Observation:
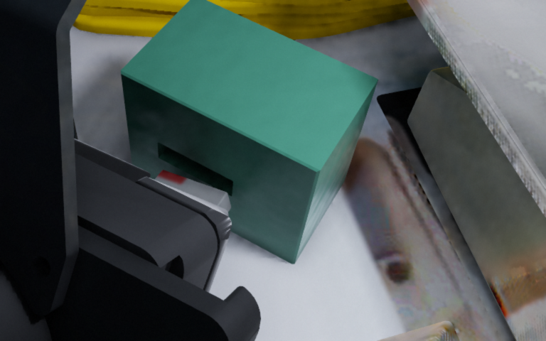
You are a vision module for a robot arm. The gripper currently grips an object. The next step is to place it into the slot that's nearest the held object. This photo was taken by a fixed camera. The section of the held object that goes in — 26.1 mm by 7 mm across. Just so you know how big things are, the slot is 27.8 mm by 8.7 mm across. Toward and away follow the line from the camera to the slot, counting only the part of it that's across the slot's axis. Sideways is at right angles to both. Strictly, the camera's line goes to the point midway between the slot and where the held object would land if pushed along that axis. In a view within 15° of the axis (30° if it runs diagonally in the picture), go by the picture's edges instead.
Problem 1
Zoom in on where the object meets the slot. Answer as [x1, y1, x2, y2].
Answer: [130, 110, 300, 280]
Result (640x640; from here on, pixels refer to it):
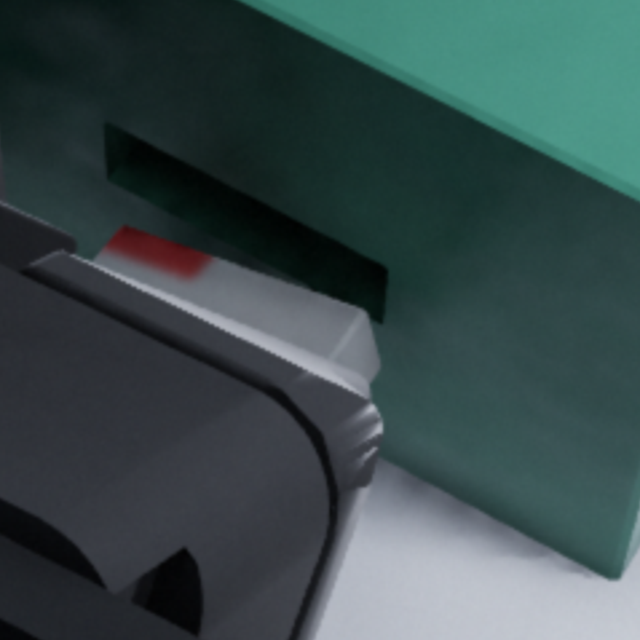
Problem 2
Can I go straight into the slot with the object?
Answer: No. Roll the object 16° clockwise, as seen from its back end. Shift the object 4 mm to the left and 4 mm toward the viewer. Then push it straight in.
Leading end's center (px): [251, 291]
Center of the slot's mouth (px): [243, 222]
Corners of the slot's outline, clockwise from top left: [102, 119], [388, 268], [383, 325], [106, 180]
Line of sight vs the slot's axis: 61°
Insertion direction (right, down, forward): [0.48, -0.69, 0.54]
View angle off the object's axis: 61°
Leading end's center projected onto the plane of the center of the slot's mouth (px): [269, 268]
